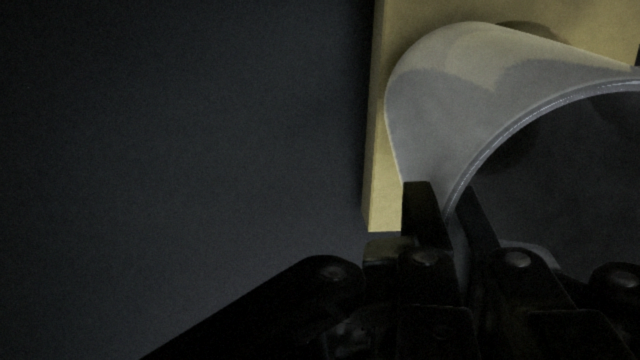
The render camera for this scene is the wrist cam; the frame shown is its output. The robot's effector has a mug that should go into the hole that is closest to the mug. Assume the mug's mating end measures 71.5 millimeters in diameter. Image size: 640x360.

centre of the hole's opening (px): x=505, y=104
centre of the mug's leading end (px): x=462, y=101
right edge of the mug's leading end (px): x=541, y=100
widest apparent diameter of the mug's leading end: 164 px
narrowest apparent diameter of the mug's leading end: 147 px
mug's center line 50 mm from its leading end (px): x=499, y=141
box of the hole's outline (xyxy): [423, 20, 586, 177]
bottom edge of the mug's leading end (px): x=456, y=175
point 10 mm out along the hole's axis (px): x=513, y=111
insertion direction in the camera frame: [-0.10, -0.44, 0.89]
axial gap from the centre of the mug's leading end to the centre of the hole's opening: 0.0048 m
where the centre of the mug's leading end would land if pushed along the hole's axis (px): x=459, y=98
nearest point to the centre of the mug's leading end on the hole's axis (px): x=509, y=107
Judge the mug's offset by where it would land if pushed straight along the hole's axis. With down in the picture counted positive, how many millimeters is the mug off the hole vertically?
-3.4 mm
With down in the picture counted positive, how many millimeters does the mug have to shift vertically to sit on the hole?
3.4 mm
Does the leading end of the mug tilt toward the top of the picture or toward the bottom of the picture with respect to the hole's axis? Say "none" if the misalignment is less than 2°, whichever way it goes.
down
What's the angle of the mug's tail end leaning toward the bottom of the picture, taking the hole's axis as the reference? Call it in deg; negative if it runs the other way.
-3
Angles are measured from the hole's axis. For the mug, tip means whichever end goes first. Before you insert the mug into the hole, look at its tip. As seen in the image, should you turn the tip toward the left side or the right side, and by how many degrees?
The left side, 2 degrees
